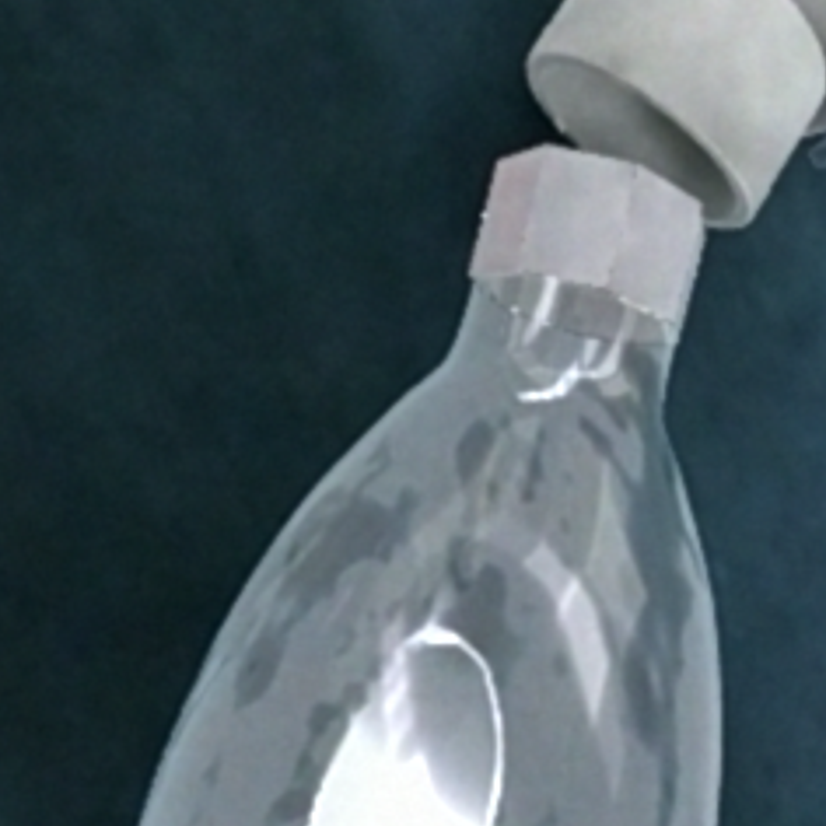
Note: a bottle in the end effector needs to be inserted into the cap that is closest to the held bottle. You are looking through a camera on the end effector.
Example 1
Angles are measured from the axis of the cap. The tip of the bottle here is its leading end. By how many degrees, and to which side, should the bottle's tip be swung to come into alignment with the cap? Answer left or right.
17 degrees, right
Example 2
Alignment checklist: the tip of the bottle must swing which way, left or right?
right
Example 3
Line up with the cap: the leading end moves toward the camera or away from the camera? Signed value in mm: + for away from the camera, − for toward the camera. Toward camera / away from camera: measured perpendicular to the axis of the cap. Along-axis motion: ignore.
-0.2
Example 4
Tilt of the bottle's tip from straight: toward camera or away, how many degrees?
Away, 6°
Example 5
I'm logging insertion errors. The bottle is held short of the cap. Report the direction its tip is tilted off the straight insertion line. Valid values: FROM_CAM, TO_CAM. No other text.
FROM_CAM
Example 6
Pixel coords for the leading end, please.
(604, 199)
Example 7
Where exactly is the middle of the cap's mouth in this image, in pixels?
(638, 148)
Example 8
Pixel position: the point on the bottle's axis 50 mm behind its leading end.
(500, 599)
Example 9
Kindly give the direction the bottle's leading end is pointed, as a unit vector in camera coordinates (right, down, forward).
[0.25, -0.97, -0.02]
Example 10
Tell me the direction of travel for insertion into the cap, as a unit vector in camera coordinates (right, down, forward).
[0.54, -0.84, -0.07]
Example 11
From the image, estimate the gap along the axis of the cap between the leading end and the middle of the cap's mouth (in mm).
7.2 mm
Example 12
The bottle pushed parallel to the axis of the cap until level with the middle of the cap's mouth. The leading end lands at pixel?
(637, 147)
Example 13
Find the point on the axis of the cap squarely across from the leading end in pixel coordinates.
(606, 200)
